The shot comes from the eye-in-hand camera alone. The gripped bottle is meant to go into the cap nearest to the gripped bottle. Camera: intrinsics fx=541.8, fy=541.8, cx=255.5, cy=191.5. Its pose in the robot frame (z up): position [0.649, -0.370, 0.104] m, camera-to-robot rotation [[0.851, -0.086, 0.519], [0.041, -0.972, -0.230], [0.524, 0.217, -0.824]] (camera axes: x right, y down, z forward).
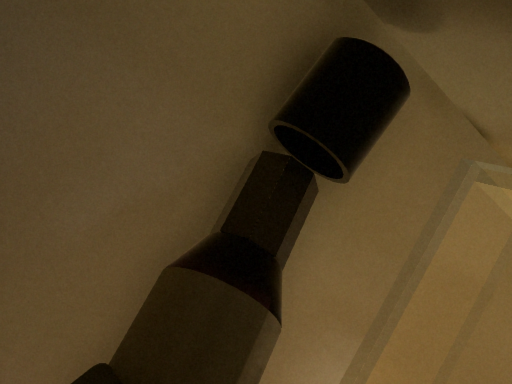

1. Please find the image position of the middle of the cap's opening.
(308, 152)

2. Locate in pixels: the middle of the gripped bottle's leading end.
(284, 175)

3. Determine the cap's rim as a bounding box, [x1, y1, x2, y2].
[274, 125, 343, 178]

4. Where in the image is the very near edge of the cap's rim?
(316, 142)

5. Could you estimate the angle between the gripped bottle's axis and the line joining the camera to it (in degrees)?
59.0 degrees

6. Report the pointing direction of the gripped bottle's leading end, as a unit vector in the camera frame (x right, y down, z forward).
[0.41, -0.78, 0.47]

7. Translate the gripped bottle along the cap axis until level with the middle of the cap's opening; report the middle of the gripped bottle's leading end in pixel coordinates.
(299, 154)

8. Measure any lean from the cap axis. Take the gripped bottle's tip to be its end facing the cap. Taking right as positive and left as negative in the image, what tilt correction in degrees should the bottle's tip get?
8.9°

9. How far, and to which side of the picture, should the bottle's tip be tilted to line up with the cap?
8.9° to the right

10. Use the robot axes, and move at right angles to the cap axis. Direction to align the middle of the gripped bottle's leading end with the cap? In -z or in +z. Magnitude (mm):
+z, 4.6 mm

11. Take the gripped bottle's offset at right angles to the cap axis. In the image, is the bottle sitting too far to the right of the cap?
No

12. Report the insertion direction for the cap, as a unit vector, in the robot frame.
[0.67, 0.75, -0.01]

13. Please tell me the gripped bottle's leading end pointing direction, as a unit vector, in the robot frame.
[0.66, 0.67, -0.34]

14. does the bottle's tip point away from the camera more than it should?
yes

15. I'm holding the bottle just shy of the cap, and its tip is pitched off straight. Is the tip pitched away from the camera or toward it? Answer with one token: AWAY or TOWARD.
AWAY

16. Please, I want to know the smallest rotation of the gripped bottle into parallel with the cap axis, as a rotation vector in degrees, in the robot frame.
[15, -13, 3]

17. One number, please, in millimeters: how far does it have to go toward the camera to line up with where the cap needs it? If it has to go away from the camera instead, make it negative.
+4.8 mm

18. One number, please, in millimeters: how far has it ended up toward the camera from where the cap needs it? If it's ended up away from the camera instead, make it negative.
-4.8 mm
